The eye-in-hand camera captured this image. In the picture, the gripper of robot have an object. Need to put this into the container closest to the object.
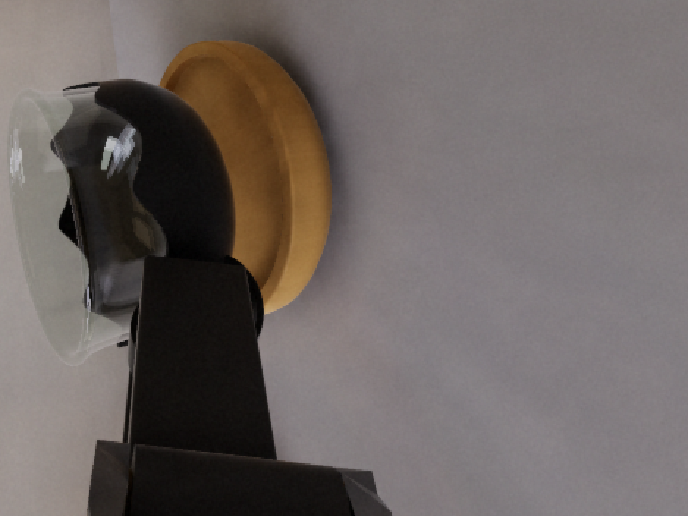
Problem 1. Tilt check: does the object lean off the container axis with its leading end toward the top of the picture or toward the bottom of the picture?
up
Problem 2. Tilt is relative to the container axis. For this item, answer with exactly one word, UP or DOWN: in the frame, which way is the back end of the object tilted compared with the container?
DOWN
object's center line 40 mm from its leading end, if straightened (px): (65, 206)
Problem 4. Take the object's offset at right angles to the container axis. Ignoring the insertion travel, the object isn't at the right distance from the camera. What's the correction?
Move it farther from the camera.
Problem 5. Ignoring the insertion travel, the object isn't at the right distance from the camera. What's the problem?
It's too close to the camera.
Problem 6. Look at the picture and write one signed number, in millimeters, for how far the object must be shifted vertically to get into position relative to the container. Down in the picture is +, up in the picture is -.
-3.3 mm
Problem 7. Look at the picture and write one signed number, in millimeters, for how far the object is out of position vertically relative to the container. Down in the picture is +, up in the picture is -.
+3.3 mm
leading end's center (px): (187, 189)
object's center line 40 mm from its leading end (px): (66, 217)
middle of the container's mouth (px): (205, 176)
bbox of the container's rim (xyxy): [153, 55, 281, 305]
